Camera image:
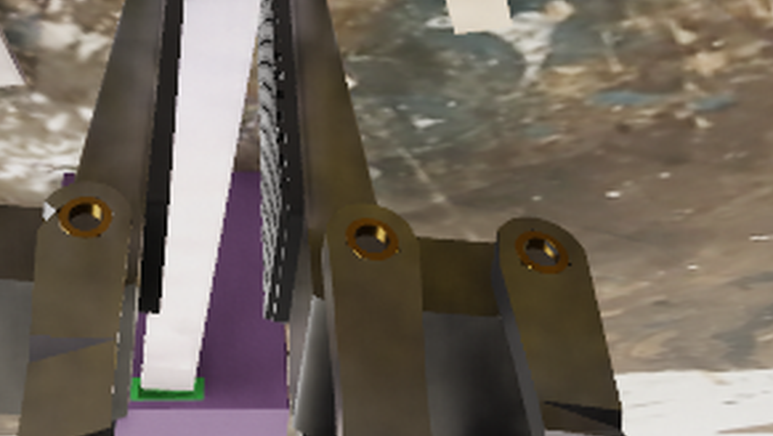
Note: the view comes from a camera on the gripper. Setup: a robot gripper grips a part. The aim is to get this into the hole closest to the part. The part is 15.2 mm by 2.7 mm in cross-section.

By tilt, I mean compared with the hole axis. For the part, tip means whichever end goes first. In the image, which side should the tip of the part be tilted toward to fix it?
Right

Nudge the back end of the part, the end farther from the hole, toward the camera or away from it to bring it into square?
Toward the camera

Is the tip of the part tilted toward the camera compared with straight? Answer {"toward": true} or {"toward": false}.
{"toward": true}
